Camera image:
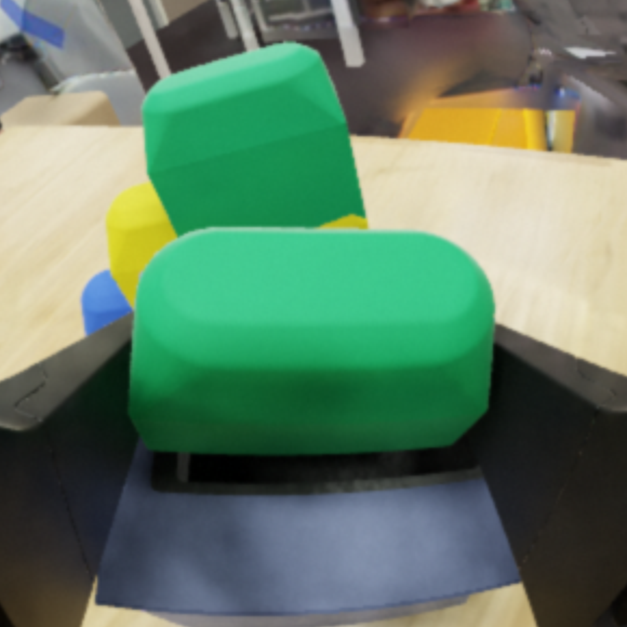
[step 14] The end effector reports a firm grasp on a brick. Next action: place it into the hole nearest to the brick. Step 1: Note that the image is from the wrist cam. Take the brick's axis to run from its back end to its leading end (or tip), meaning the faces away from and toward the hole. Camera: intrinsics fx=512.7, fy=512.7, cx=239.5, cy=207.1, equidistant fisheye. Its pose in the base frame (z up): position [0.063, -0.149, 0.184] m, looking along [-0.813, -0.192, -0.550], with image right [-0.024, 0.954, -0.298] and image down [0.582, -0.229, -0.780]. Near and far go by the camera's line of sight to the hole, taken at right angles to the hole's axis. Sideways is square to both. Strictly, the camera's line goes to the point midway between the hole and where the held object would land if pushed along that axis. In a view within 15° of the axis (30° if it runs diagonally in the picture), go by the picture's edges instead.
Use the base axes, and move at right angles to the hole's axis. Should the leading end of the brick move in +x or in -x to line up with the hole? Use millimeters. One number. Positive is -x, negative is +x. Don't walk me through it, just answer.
-4.6

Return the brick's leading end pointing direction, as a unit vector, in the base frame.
[-0.18, -0.29, -0.94]

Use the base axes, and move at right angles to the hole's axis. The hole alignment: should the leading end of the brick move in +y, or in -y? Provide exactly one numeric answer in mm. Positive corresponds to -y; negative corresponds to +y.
-6.2

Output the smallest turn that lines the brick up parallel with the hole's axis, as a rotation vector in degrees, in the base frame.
[-1, -1, 0]

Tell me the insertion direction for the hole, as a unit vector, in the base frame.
[-0.16, -0.30, -0.94]

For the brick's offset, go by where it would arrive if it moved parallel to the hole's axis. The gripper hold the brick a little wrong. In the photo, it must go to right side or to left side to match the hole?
Right side

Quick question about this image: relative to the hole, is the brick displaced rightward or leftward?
It's displaced leftward.

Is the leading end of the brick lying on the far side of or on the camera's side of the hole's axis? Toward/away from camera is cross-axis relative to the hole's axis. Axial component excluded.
Far side
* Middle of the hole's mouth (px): [331, 410]
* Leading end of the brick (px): [301, 385]
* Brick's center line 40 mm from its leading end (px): [326, 275]
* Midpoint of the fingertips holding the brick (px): [294, 335]
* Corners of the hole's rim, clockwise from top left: [186, 345], [454, 342], [482, 467], [176, 481]
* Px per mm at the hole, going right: 4.5
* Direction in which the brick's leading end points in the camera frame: [0.01, 0.70, 0.72]
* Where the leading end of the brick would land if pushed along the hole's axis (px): [300, 392]
